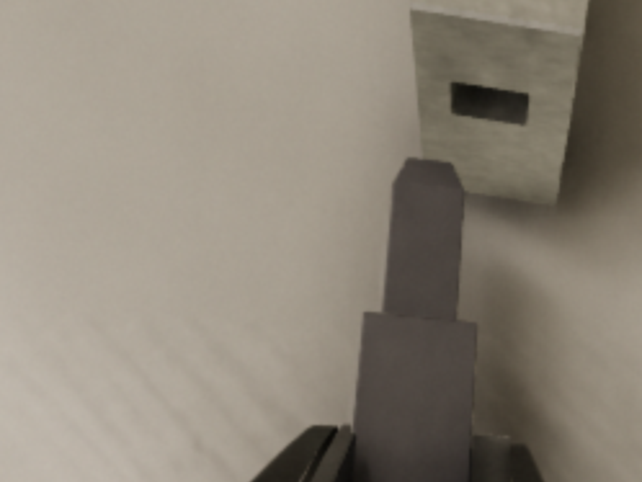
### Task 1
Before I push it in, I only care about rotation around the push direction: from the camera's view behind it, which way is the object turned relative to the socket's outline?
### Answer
Clockwise
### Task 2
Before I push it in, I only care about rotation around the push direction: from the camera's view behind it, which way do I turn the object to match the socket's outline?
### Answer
Counterclockwise
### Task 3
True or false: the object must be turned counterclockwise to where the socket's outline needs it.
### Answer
True
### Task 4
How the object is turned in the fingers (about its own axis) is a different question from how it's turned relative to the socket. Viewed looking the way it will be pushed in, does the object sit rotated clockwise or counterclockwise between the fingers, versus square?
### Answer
clockwise
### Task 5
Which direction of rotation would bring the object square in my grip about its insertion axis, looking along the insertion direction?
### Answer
Counterclockwise
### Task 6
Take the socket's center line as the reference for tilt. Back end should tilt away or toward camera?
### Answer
away
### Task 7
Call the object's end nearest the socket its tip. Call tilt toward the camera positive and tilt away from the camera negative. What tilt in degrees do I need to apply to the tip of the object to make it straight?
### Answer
+5.6°
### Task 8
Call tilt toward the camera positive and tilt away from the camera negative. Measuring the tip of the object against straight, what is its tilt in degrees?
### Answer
-5.6°
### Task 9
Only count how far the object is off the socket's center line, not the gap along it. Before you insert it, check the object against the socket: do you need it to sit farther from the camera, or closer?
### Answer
Closer
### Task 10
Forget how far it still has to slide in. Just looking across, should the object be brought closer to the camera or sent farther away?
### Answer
closer
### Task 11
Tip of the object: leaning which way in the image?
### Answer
Left
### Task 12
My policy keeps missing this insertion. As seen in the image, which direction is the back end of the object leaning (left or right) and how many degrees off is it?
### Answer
Right, 6.5 degrees
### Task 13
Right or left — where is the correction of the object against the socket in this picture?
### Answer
Right
